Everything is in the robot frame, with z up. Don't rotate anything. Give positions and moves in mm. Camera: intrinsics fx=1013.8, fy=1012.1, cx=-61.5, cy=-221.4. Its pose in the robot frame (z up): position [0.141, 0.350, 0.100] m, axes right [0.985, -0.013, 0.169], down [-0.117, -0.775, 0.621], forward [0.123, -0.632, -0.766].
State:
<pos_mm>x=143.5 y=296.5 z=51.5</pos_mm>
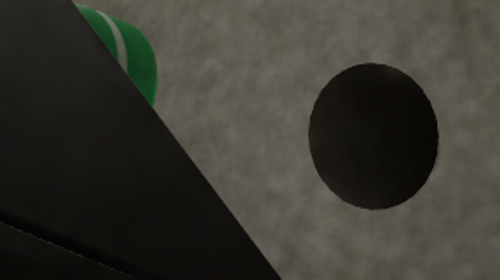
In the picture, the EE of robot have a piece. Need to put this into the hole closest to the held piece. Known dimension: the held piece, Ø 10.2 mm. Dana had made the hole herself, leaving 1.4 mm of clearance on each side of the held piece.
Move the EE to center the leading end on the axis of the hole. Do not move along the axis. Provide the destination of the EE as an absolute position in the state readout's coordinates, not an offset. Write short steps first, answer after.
Now at x=143.5 y=296.5 z=51.5
Move by x=1.9 y=2.4 z=-1.7
x: 143.5 + 1.9 = 145.4
y: 296.5 + 2.4 = 298.9
z: 51.5 - 1.7 = 49.8
Final answer: x=145.4 y=298.9 z=49.8
